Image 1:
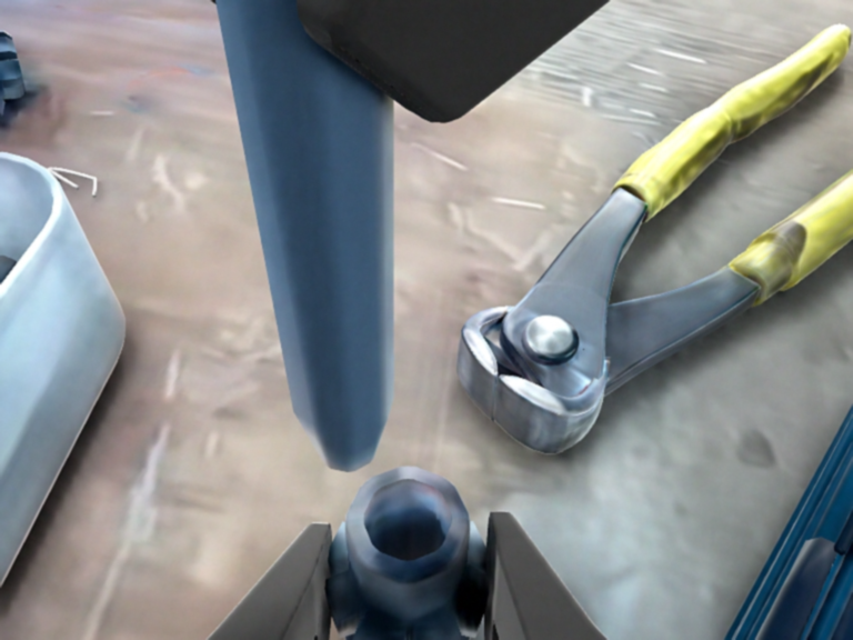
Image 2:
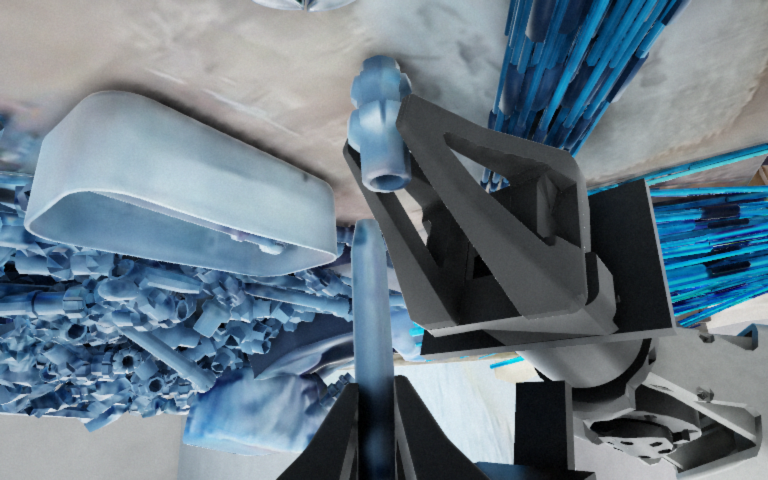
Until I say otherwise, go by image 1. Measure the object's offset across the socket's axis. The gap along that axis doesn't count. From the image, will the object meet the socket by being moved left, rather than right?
No
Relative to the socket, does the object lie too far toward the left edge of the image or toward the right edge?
It lies too far toward the left edge.
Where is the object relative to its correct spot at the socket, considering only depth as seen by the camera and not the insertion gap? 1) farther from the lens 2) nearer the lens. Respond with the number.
1
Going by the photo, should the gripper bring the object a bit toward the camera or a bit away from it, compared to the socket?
A bit toward the camera, 3.7 mm.
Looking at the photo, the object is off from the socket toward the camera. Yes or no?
No
